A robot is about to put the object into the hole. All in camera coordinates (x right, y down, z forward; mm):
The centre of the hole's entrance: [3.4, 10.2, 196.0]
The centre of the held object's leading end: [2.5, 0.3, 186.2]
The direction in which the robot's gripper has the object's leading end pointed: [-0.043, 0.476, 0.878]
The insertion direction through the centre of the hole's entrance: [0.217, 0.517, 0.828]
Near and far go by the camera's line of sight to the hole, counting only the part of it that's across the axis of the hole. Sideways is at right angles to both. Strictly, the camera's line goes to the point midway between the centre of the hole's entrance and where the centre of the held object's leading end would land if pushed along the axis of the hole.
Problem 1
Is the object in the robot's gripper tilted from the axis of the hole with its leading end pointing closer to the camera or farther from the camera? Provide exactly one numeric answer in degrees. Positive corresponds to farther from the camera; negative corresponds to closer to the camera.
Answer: +8
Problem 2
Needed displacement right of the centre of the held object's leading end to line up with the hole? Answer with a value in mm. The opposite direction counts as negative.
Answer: -3
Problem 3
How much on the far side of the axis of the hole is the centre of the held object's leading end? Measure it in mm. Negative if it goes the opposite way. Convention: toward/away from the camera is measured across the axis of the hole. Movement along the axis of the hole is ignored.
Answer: +2
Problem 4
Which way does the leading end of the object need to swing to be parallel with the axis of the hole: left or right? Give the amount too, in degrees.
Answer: Right, 13°
